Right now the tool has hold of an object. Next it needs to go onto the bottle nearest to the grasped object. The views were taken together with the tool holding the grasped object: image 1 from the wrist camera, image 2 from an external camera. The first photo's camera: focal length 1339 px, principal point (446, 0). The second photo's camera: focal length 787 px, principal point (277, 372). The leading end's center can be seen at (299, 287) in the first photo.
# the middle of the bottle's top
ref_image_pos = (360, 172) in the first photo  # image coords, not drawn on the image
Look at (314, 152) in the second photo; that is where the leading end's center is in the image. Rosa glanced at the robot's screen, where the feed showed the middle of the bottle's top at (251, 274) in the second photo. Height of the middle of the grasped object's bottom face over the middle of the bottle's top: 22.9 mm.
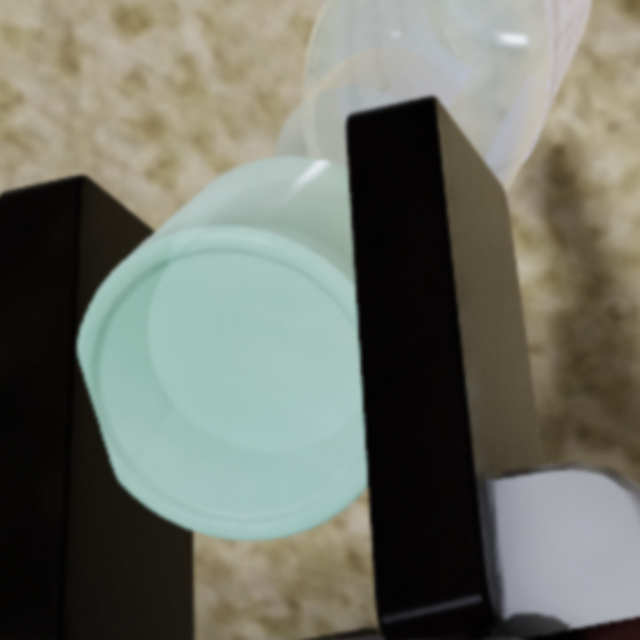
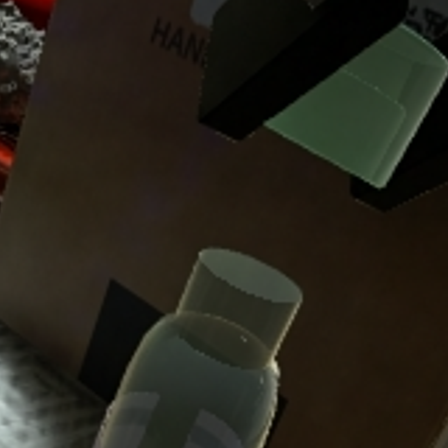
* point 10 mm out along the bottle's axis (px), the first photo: (331, 212)
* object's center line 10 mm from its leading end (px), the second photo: (345, 93)
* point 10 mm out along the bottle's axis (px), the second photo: (275, 221)
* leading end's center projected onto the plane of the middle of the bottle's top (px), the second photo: (258, 279)
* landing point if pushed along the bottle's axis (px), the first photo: (370, 184)
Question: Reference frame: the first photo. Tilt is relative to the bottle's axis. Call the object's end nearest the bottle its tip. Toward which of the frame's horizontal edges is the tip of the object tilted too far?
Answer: Toward the bottom edge
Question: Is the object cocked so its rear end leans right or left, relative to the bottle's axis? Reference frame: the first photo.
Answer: right
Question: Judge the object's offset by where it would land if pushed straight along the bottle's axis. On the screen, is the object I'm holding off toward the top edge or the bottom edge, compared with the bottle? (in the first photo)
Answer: bottom
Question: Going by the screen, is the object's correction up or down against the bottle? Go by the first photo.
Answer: The correction is up on the screen.
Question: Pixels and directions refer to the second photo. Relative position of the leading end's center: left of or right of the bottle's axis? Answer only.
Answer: right
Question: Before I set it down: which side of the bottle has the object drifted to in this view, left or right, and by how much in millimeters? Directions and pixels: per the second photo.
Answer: Right, 1.3 millimeters
